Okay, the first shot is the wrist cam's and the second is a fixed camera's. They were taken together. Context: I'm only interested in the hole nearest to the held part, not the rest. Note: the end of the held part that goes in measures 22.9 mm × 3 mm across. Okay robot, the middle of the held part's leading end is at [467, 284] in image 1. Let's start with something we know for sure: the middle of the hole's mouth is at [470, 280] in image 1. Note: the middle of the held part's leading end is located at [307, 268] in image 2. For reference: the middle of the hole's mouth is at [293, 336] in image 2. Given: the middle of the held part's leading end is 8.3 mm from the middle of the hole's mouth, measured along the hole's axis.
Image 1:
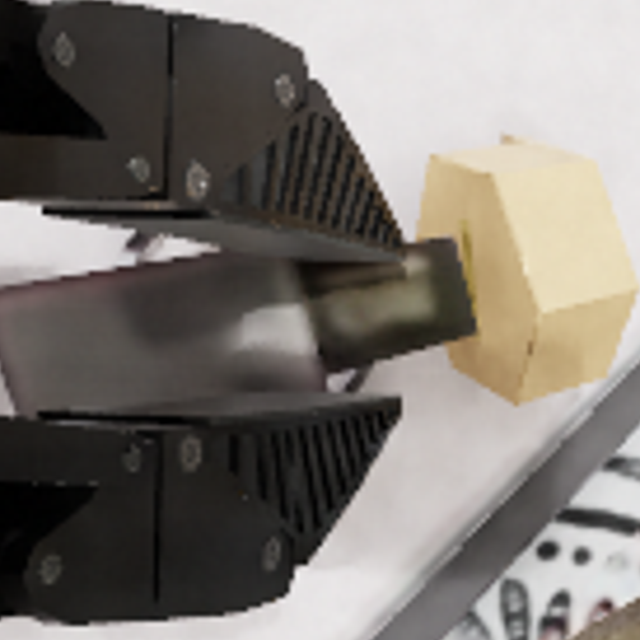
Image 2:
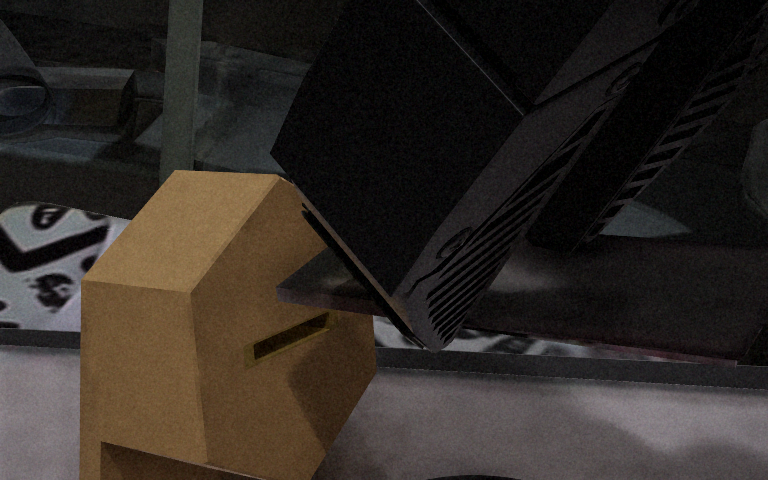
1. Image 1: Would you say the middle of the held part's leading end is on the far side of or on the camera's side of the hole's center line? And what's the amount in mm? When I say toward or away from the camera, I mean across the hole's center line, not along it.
15.9 mm to the camera's side
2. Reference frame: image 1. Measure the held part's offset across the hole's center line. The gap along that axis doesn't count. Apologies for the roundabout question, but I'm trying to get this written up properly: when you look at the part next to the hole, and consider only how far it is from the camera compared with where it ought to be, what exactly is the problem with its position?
It's too close to the camera
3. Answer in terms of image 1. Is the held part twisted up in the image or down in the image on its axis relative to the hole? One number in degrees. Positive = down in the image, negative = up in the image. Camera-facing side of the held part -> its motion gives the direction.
-11
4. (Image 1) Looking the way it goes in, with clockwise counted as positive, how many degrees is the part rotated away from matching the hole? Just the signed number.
-11
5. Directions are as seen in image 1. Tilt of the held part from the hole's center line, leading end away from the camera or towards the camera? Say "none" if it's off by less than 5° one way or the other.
none
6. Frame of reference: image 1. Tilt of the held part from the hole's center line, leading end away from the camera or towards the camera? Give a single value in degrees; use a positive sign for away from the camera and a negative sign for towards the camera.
0
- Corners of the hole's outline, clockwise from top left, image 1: [461, 230], [469, 233], [478, 328], [471, 324]
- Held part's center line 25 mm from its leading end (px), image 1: [356, 309]
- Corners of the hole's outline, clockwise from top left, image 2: [253, 344], [328, 311], [330, 329], [255, 363]
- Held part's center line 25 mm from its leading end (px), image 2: [422, 277]
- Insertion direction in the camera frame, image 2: [-0.83, -0.06, 0.56]
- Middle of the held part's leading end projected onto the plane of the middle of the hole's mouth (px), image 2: [272, 264]
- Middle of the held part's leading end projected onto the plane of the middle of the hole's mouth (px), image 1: [500, 277]
